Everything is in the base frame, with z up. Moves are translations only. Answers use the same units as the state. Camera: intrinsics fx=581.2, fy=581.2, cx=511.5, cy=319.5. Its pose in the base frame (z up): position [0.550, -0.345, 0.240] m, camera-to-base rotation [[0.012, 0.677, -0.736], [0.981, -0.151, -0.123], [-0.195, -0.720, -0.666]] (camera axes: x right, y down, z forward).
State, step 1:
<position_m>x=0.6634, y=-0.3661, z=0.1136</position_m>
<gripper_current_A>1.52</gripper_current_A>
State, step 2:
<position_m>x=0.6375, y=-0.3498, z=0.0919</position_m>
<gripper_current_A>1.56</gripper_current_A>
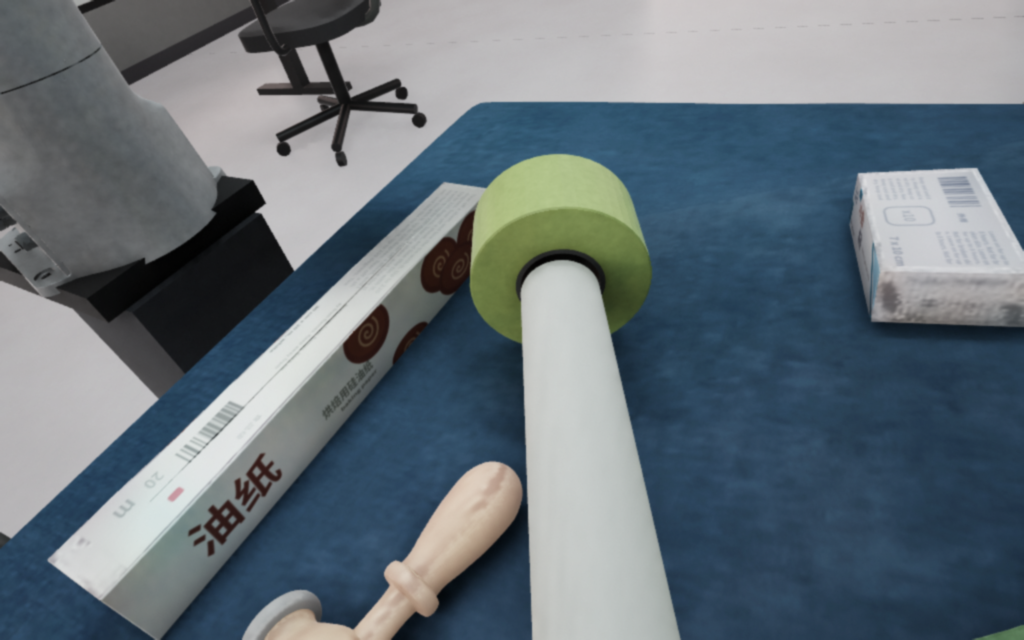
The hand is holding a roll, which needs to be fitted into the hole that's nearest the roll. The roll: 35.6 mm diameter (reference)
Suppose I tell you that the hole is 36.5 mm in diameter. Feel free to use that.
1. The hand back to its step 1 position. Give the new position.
x=0.6634, y=-0.3661, z=0.1136

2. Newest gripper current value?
1.56 A

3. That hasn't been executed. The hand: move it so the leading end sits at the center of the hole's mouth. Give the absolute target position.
x=0.6314, y=-0.3493, z=0.0914
